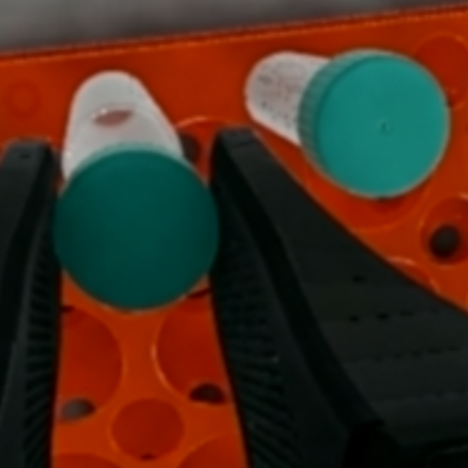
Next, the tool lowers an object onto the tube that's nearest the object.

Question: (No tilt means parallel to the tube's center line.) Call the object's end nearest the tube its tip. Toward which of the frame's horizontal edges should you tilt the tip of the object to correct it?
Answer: Toward the top edge
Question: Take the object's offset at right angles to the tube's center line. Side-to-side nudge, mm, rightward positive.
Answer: -1 mm
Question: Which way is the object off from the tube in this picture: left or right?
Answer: right
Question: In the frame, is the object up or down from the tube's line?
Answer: It's down from the line in the frame.
